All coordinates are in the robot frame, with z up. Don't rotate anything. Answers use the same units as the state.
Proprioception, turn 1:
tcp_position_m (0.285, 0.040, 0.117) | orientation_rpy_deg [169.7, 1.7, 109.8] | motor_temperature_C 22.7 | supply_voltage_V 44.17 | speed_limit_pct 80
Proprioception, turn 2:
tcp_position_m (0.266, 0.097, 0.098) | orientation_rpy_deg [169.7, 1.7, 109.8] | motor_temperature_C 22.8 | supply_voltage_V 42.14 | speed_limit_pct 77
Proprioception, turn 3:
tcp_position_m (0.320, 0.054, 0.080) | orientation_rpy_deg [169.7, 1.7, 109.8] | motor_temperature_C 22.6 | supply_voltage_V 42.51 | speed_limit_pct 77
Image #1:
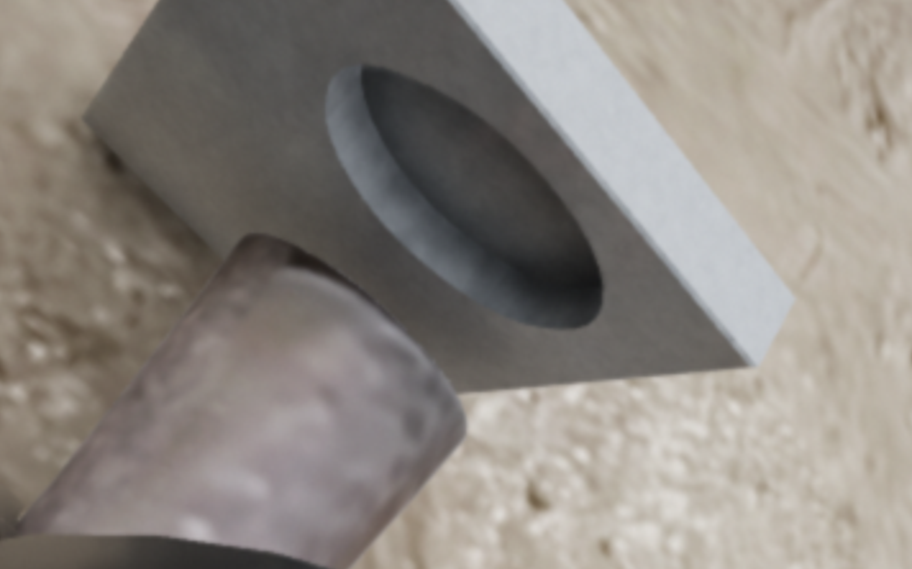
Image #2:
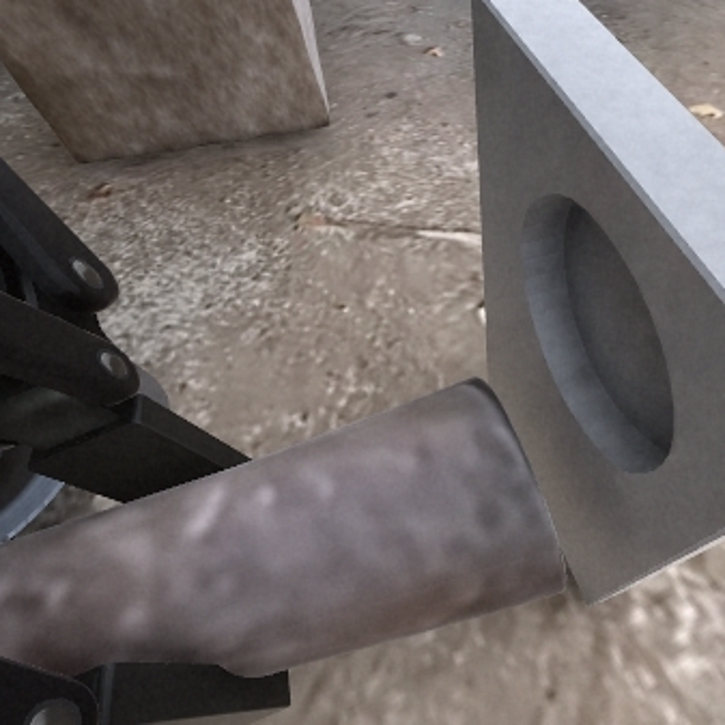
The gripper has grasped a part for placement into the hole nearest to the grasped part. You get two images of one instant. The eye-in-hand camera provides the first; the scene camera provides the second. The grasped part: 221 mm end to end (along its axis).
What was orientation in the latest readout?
[169.7, 1.7, 109.8]
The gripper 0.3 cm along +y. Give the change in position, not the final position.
(0.000, 0.003, 0.000)
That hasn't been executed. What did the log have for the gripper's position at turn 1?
(0.285, 0.040, 0.117)
